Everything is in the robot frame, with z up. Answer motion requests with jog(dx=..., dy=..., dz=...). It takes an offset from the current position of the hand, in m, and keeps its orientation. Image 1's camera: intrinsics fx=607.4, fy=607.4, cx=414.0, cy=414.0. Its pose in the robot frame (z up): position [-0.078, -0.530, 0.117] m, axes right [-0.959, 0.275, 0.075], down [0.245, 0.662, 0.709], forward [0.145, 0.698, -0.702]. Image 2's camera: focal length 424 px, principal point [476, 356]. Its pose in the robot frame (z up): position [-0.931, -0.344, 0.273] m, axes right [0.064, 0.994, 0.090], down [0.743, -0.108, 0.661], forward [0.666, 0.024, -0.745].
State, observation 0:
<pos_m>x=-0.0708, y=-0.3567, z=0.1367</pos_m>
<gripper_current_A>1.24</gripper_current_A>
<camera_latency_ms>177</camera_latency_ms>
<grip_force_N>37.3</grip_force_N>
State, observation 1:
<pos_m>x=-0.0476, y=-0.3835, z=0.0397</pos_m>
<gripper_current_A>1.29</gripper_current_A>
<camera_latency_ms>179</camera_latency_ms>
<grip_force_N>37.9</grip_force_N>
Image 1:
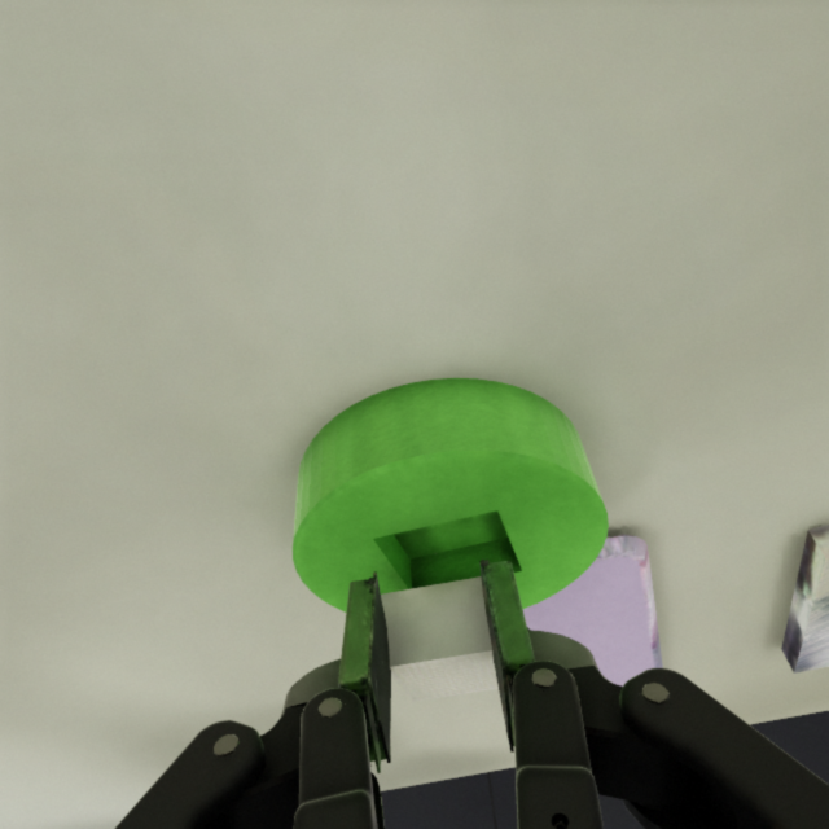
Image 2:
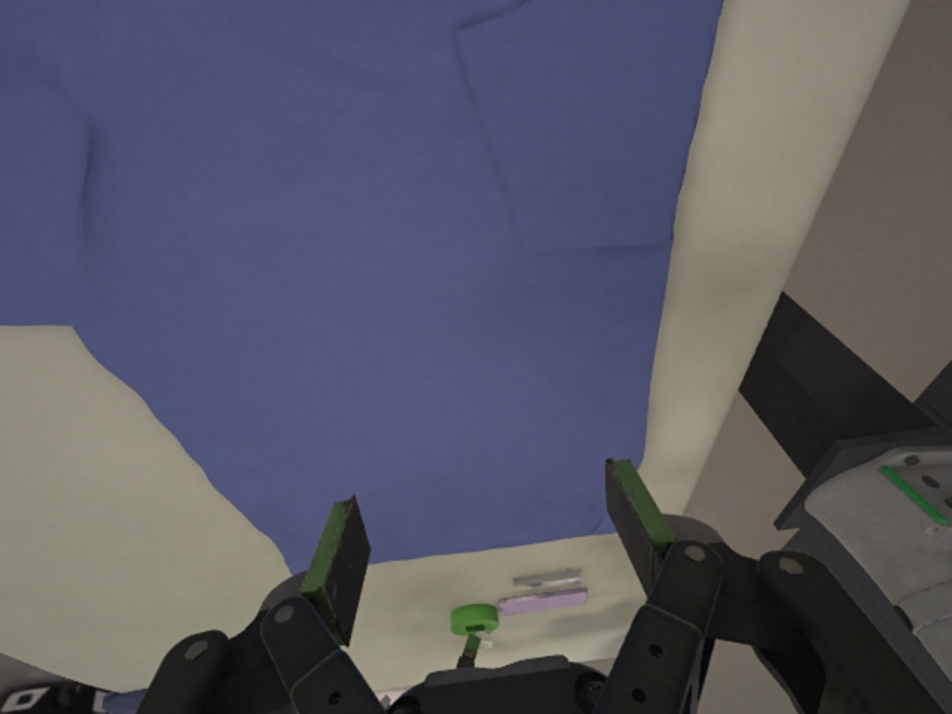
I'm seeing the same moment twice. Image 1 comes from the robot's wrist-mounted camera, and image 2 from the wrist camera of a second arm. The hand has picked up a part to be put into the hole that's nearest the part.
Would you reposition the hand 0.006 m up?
jog(dx=0.0000, dy=0.0000, dz=0.0060)

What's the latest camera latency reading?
179 ms

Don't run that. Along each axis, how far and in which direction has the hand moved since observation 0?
x=0.0232, y=-0.0268, z=-0.0970
